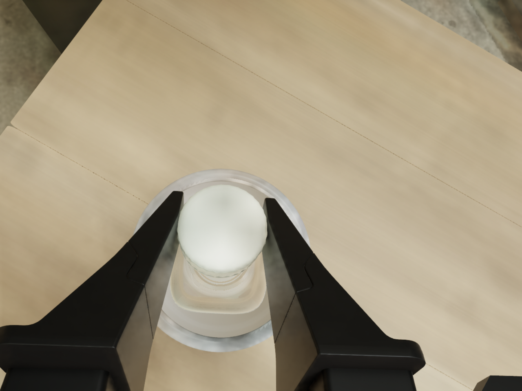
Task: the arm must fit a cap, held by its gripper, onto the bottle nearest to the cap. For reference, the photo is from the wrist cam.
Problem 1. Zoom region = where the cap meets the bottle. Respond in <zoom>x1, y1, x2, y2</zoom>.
<zoom>140, 110, 330, 300</zoom>
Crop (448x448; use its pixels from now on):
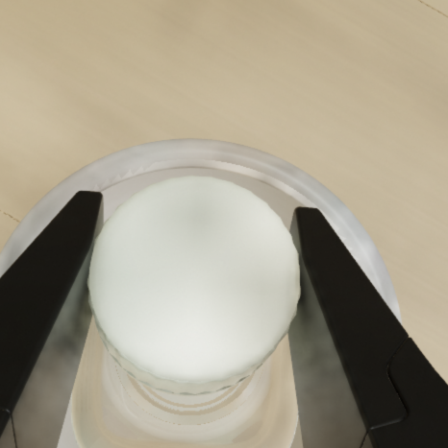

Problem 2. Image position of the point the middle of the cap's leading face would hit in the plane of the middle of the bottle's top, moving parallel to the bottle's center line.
(190,303)

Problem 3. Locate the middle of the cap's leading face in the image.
(191,299)

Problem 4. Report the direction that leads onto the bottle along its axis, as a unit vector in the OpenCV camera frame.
[-0.10, 0.17, 0.98]

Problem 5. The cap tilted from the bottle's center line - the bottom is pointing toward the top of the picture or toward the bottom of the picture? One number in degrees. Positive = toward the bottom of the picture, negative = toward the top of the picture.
7

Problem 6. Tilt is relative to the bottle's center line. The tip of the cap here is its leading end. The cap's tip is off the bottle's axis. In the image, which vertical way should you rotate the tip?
Up

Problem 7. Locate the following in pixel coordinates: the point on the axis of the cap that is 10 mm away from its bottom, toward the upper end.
(193,287)

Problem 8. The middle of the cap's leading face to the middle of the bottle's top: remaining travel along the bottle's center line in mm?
Hard to tell from nearly end-on: roughly 0 to 18 mm. A look from the side would settle it.

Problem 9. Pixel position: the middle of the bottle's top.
(191,344)

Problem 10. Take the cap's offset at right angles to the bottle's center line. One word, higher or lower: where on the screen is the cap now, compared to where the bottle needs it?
higher

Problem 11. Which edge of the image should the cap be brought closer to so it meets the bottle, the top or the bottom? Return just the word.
bottom

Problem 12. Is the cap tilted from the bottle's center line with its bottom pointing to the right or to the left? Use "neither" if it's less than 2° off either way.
neither
